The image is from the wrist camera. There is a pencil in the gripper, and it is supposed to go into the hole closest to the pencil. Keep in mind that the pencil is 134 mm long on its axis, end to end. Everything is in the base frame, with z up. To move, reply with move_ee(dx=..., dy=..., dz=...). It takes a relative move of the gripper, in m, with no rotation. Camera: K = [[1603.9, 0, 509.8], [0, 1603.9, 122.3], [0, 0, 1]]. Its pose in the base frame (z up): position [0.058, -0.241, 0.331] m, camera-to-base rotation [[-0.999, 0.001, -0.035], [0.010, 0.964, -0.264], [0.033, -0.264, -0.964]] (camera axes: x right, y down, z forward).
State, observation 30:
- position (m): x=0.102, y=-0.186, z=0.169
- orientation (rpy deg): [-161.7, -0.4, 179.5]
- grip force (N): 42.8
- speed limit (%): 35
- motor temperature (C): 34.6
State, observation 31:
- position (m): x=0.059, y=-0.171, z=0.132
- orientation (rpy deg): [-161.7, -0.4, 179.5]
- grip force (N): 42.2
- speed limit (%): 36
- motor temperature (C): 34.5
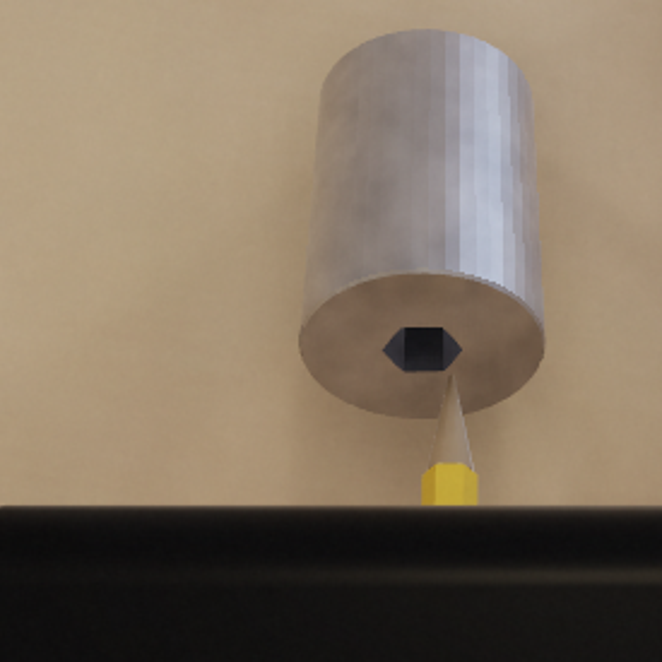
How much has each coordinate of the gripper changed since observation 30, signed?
x=-0.043, y=0.015, z=-0.037
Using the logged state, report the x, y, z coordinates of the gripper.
x=0.059, y=-0.171, z=0.132
